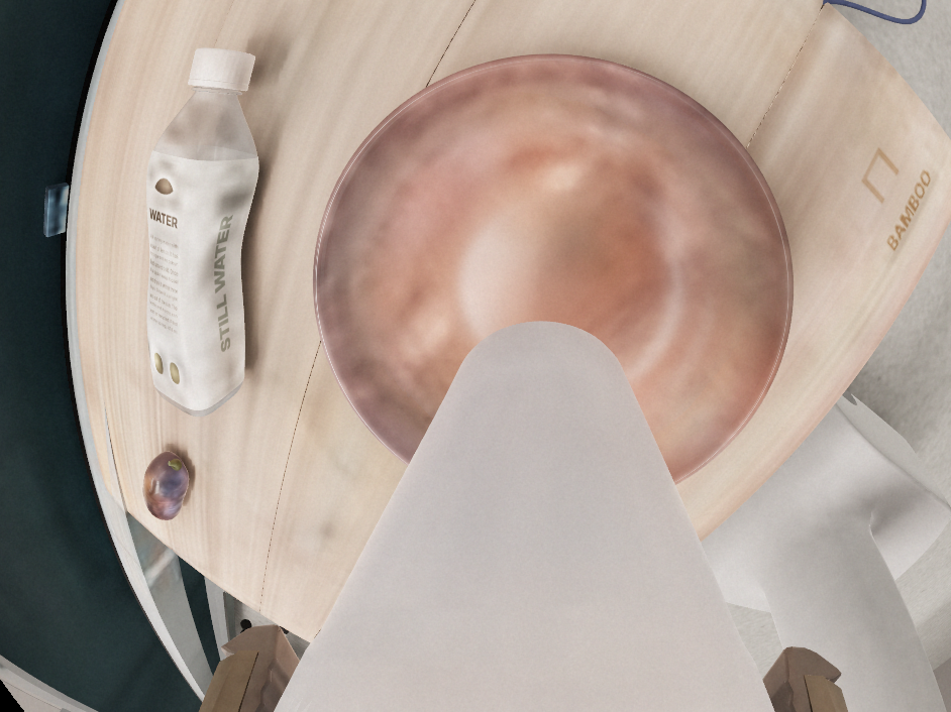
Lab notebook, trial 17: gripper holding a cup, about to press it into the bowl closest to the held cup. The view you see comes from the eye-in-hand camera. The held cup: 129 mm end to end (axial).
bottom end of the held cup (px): (541, 390)
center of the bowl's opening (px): (547, 327)
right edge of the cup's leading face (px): (622, 396)
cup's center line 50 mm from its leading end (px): (539, 505)
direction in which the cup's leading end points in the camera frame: [0.06, -0.54, 0.84]
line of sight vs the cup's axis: 41.3°
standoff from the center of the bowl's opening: 20 mm
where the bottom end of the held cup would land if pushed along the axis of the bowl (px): (544, 366)

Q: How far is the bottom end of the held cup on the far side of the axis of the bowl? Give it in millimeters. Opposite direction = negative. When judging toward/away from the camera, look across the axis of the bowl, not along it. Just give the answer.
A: 17

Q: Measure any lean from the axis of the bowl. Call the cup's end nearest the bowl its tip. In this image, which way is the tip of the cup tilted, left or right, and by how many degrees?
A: Left, 4.8 degrees

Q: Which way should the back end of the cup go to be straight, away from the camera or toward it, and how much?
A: Toward the camera, 11.1 degrees.

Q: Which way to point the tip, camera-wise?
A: Away from the camera.
